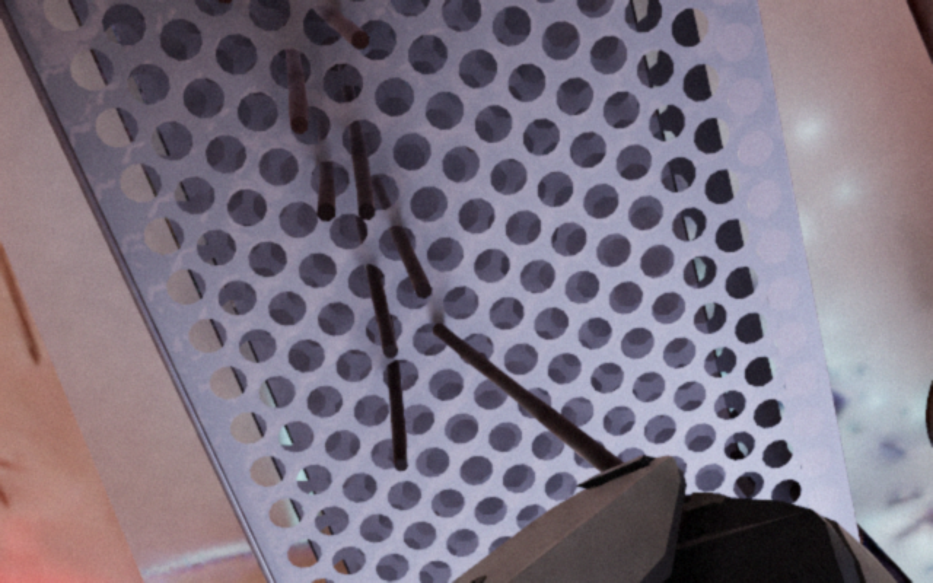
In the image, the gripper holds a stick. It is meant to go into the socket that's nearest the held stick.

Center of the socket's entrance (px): [430, 339]
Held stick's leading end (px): [439, 330]
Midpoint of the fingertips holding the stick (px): [647, 447]
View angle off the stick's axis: 17 deg
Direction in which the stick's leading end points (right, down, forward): [-0.26, -0.15, 0.95]
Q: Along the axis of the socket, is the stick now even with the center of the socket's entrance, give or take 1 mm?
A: Yes
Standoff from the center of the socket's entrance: 0.9 mm
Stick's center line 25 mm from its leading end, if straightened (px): [456, 378]
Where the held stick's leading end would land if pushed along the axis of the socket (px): [438, 328]
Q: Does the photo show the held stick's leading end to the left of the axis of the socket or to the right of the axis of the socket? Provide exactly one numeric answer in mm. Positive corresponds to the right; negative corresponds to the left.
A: 2.5
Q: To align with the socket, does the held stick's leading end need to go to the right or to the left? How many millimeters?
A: Left, 2.5 mm
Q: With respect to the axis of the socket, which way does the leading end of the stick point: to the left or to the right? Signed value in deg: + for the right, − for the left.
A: -9
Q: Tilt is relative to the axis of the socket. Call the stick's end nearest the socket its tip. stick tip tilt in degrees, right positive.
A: -9
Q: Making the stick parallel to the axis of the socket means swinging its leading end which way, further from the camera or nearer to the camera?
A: Nearer
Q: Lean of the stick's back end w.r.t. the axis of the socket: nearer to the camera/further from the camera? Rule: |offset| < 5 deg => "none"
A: Nearer
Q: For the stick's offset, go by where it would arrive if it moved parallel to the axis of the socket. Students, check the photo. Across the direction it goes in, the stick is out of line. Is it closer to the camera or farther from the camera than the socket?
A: Closer
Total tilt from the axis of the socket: 13 deg
